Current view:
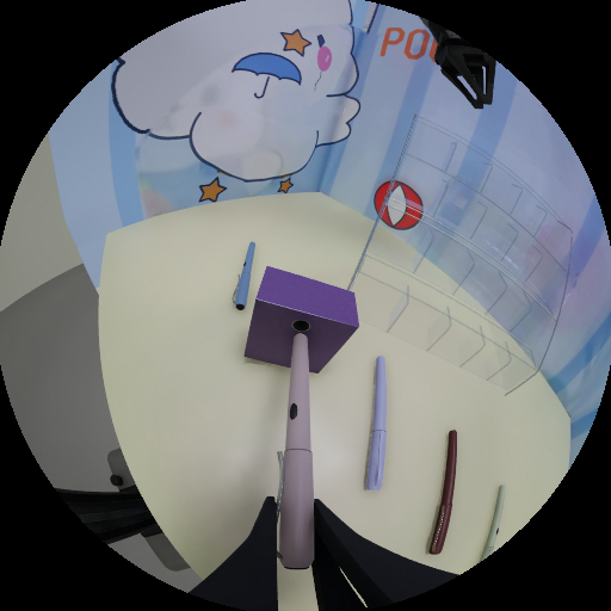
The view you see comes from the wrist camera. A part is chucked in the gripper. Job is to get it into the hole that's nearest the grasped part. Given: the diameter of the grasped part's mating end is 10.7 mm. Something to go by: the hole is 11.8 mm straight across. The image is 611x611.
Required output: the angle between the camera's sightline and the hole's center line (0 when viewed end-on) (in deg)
51
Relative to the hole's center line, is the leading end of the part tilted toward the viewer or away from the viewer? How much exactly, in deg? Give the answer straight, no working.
14 degrees away
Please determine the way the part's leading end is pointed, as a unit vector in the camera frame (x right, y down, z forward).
[0.00, -0.53, 0.85]
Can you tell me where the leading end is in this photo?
[300, 337]
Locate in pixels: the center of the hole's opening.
[301, 325]
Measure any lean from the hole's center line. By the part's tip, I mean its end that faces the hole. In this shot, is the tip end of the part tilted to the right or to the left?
It's tilted to the left.
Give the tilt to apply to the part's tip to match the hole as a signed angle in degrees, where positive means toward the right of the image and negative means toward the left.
+2°
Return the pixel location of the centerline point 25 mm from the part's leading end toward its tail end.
[299, 362]
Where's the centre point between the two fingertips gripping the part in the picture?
[291, 505]
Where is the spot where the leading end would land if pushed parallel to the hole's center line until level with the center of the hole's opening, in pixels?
[300, 333]
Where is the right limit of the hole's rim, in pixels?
[309, 326]
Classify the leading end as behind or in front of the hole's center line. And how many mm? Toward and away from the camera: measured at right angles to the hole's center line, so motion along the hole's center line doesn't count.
9.5 mm behind
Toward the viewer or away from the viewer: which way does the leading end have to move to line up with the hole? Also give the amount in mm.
9.5 mm toward
